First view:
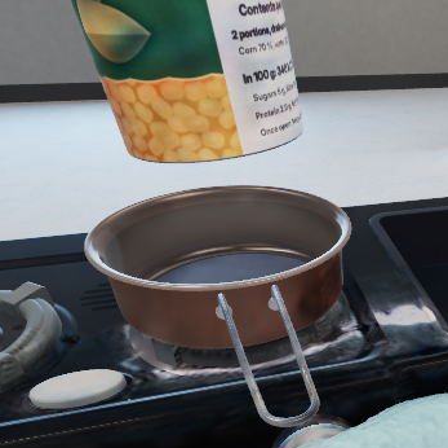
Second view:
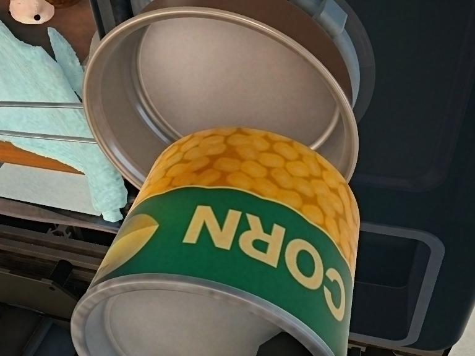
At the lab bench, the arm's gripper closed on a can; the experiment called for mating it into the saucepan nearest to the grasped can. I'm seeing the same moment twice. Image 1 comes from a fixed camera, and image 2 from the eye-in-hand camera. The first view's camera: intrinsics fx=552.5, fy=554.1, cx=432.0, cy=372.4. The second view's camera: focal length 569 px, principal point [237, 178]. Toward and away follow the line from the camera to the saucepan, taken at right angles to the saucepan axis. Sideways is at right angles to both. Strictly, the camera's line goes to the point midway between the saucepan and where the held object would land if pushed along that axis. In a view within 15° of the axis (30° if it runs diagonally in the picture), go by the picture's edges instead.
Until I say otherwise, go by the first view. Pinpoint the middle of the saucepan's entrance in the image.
[226, 227]

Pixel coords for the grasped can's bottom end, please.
[218, 137]

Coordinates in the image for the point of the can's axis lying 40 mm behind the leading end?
[186, 14]

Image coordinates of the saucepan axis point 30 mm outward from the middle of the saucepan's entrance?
[210, 147]

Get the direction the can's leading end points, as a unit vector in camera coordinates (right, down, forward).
[0.04, 0.80, 0.60]

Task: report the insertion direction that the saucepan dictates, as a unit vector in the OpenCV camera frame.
[-0.03, 0.79, 0.61]

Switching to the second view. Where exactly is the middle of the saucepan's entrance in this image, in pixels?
[215, 137]

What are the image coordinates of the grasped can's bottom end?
[250, 212]

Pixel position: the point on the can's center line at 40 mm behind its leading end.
[217, 320]

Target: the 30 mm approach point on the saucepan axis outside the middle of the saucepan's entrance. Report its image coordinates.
[188, 200]

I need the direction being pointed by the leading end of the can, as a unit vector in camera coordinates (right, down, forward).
[0.23, -0.65, 0.73]

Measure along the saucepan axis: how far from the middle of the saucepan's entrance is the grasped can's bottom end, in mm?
28.2 mm

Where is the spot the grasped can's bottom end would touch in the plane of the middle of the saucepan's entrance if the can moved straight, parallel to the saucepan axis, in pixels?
[270, 152]

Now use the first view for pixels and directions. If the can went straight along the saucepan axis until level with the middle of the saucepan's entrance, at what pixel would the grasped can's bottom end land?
[232, 208]

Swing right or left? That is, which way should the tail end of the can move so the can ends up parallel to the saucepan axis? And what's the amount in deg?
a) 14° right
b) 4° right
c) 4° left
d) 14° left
b

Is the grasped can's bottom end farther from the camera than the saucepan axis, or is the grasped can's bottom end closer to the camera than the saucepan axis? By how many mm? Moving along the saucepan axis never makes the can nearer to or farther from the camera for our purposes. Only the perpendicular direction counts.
farther, 19.3 mm

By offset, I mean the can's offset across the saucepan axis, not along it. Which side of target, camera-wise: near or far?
Far.

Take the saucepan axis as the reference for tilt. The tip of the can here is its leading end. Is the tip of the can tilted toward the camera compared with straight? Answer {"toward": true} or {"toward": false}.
{"toward": true}

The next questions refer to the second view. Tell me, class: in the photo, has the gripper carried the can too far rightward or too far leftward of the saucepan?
It has carried it too far rightward.
